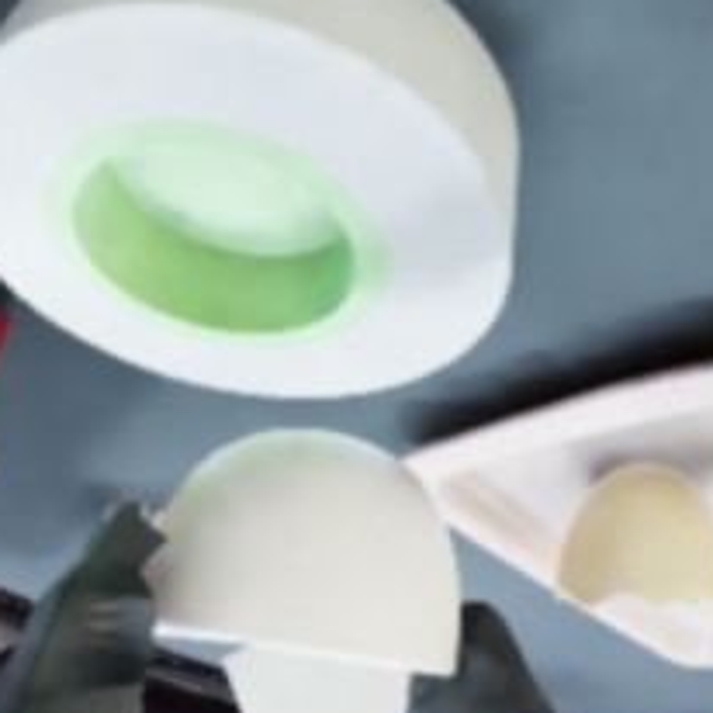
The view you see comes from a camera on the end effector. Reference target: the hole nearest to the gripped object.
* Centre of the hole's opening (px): (210, 251)
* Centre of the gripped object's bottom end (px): (326, 439)
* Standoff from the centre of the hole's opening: 23.7 mm
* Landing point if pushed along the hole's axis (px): (357, 288)
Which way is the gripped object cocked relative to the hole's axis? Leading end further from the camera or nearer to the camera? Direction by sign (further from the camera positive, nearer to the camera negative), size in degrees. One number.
-10
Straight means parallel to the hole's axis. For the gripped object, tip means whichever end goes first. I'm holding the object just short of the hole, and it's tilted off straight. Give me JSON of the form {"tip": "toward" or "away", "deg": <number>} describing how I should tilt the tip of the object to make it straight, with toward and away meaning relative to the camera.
{"tip": "away", "deg": 10}
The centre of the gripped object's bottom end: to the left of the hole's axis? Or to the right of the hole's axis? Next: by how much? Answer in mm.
21.1 mm right
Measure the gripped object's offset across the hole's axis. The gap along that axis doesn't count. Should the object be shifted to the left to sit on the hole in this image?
Yes
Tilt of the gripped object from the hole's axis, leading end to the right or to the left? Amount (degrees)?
3° left
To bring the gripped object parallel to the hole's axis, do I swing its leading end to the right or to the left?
Right
